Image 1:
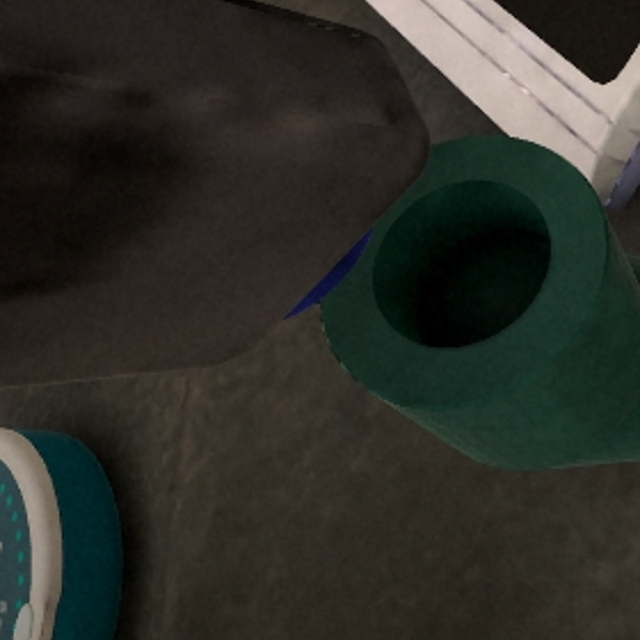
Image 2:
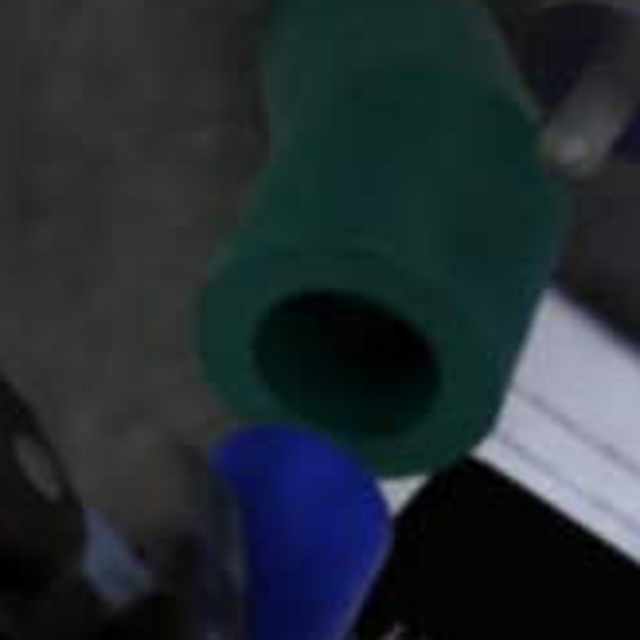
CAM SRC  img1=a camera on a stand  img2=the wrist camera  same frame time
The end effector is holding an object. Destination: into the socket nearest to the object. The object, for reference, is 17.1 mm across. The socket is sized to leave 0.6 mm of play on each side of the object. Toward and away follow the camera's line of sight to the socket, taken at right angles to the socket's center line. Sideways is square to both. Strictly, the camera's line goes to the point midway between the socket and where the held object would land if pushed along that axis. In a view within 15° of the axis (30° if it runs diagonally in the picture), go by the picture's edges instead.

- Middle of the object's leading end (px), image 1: (265, 213)
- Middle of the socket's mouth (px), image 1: (461, 260)
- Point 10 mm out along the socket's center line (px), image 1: (421, 213)
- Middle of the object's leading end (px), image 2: (295, 505)
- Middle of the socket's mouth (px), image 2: (345, 366)
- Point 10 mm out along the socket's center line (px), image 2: (313, 440)
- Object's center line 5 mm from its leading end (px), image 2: (274, 543)
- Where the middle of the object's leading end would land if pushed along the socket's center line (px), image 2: (379, 306)
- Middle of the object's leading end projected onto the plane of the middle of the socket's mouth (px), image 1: (406, 334)

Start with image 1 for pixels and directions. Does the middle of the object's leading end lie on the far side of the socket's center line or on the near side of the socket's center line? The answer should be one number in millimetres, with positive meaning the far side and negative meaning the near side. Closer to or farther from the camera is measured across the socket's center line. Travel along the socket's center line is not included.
-1.9

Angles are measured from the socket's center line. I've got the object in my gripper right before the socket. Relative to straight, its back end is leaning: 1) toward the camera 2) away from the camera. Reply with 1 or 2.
1

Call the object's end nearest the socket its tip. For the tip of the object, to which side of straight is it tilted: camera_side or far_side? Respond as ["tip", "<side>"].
["tip", "far_side"]

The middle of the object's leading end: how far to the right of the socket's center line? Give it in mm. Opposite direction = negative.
-8.5
